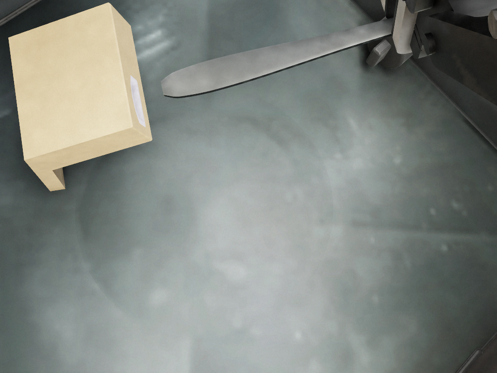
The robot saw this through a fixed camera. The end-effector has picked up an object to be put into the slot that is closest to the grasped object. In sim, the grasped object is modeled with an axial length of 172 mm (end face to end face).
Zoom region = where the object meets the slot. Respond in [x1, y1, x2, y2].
[110, 0, 300, 190]
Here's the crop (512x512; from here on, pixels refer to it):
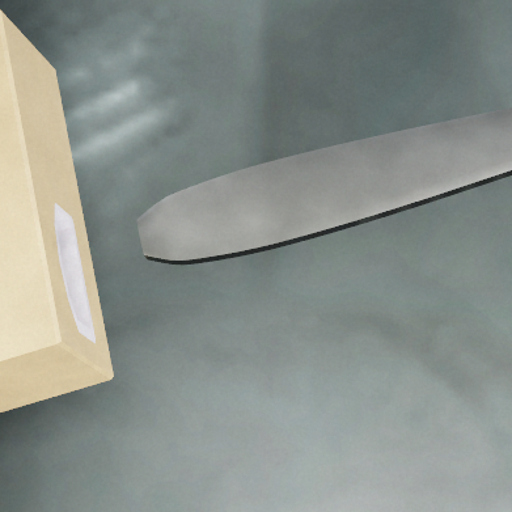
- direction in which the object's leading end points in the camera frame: [-0.97, 0.24, 0.09]
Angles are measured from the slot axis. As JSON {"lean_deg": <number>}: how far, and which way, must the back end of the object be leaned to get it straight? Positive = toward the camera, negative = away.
{"lean_deg": 4}
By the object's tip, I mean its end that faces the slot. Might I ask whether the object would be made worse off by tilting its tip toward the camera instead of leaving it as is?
Yes
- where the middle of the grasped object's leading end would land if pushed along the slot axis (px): (58, 264)
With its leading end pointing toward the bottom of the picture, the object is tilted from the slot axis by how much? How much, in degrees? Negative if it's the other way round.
-2
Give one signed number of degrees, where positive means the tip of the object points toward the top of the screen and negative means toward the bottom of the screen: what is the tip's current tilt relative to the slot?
2
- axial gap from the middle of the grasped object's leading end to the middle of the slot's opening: 11.4 mm
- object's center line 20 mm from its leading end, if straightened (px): (290, 191)
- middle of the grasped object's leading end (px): (141, 238)
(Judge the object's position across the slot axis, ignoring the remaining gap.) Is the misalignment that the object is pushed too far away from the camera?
No
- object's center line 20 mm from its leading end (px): (293, 198)
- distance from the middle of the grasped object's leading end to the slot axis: 4.4 mm
